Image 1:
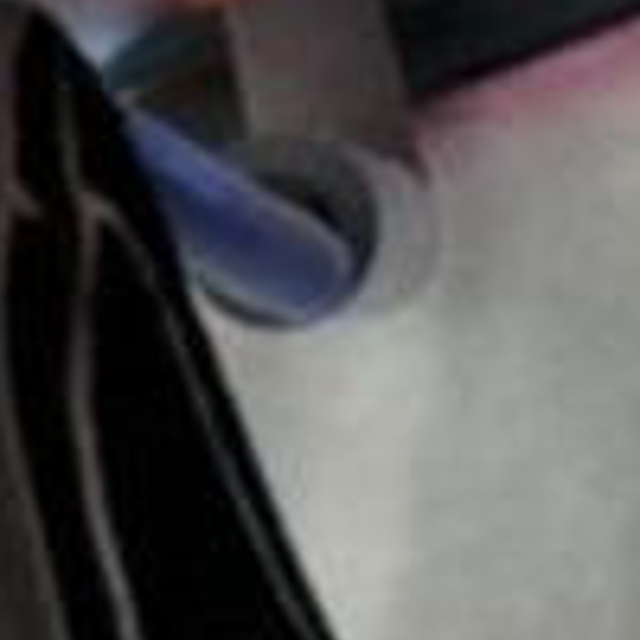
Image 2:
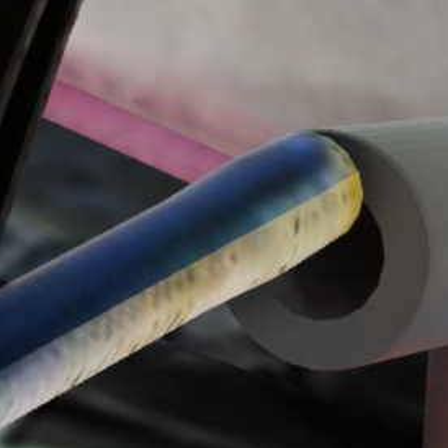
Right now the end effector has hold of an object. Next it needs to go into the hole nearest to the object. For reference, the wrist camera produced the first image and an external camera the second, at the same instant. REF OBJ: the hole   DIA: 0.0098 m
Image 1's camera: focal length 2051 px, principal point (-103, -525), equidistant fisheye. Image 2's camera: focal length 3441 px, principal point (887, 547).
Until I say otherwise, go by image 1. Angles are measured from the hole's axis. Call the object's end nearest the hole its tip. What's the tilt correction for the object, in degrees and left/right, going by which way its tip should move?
5° left

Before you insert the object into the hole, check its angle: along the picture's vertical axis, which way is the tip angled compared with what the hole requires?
Down

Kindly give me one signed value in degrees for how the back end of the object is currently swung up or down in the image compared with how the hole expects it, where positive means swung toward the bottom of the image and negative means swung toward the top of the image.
-10°

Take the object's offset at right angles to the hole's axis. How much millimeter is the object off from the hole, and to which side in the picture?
2.5 mm to the right

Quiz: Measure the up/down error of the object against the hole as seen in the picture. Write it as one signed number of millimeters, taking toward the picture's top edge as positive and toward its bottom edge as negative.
-3.9 mm
